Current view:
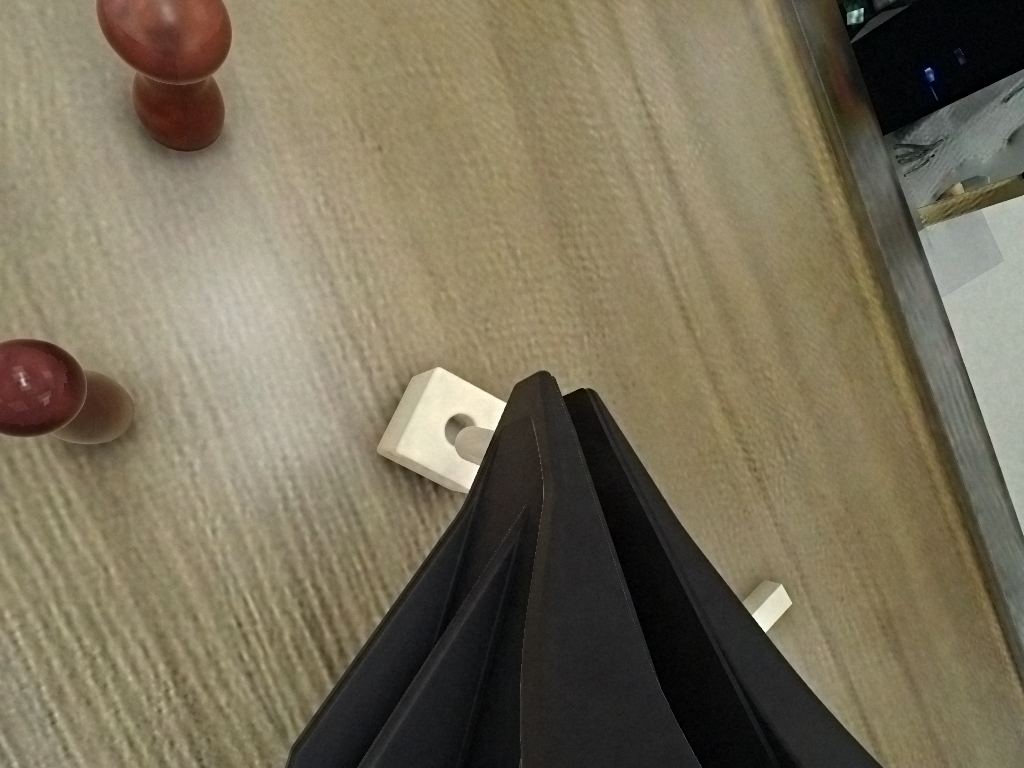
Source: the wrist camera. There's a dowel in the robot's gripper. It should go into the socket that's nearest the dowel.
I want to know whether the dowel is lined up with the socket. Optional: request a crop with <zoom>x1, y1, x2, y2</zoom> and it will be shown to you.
<zoom>350, 380, 520, 550</zoom>
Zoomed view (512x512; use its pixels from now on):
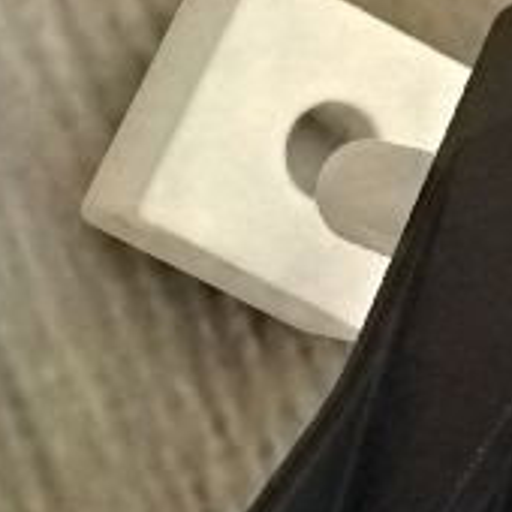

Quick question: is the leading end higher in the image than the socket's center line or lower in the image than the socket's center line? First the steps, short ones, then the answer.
Leading end at (365, 191), socket at (335, 152)
Gap along the axis ≈ 27.5 mm
Pushed straight in, it lands at (268, 193)
Its miss has a component of 37.3 px toward the bottom of the picture
Scale that way ≈ 10.26 px/mm
Offset = 37.3 / 10.26 = 3.6 mm
Answer: lower

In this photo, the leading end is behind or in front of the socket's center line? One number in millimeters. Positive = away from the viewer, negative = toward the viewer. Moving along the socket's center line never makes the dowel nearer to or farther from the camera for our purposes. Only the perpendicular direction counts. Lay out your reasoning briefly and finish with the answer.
Leading end at (365, 191), socket at (335, 152)
Gap along the axis ≈ 27.5 mm
Pushed straight in, it lands at (268, 193)
Its miss has a component of 69.1 px toward the viewer
Scale that way ≈ 9.76 px/mm
Offset = 69.1 / 9.76 = 7.1 mm
Answer: -7.1

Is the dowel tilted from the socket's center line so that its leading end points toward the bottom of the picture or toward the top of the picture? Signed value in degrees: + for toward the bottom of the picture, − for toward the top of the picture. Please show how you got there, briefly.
Leading end at (365, 191)
10 mm back along its center line: (403, 202)
If it were straight, that would be at (408, 190)
The difference has a component of 12.3 px toward the bottom of the picture
At about 12.69 px/mm, that's 12.3 / 12.69 = 1.0 mm
Its tail end leans asin(1.0 / 10) = 6° that way, so its leading end points toward the top of the picture
Answer: -6
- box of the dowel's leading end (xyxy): [314, 138, 415, 243]
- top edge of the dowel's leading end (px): (364, 138)
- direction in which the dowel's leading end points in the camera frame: [-0.36, -0.01, 0.93]
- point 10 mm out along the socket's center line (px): (370, 149)
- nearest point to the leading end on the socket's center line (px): (441, 144)
